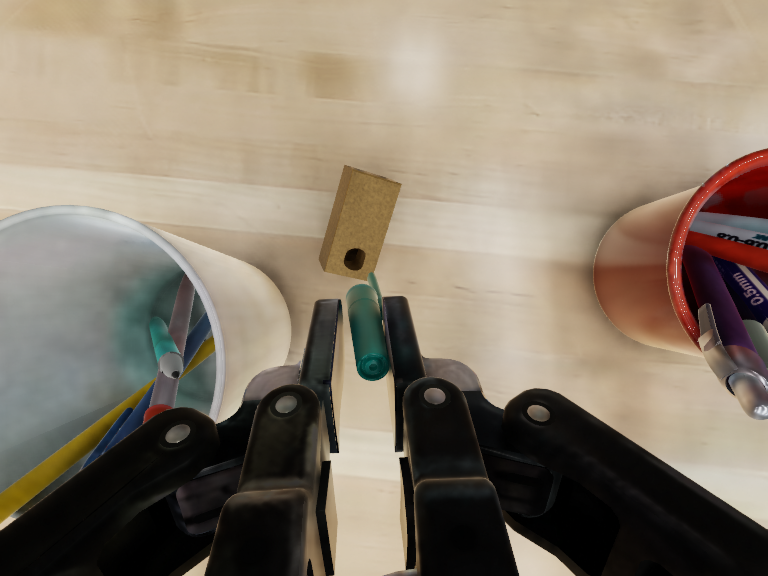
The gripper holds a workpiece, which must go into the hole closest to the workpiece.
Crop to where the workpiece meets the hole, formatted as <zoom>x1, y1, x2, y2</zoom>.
<zoom>320, 210, 430, 320</zoom>
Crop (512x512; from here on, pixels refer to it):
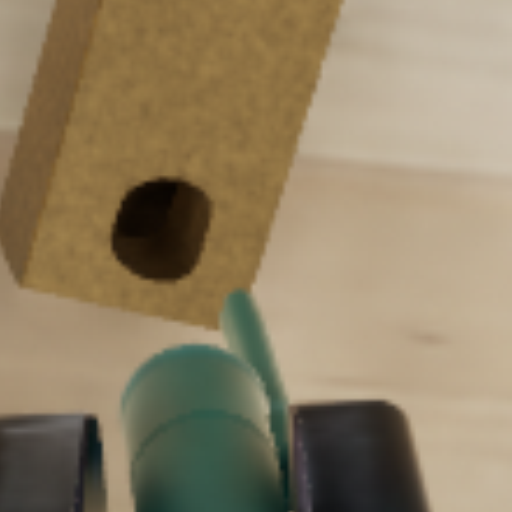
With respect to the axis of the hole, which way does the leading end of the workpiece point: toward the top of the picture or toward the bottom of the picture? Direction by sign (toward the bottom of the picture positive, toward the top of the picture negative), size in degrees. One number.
-2
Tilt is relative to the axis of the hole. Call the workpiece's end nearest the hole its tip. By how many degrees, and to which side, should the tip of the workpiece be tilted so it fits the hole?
9° to the left
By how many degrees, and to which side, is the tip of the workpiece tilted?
9° to the right
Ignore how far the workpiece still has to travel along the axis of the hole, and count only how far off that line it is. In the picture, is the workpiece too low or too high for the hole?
It's too high in the picture.
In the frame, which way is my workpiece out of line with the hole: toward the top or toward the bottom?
top
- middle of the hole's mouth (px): (161,229)
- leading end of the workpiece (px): (237,305)
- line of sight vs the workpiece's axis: 21°
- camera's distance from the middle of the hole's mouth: 19.0 cm
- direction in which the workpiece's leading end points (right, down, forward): [-0.10, -0.38, 0.92]
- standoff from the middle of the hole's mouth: 33 mm
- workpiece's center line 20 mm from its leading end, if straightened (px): (305,400)
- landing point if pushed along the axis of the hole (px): (153,191)
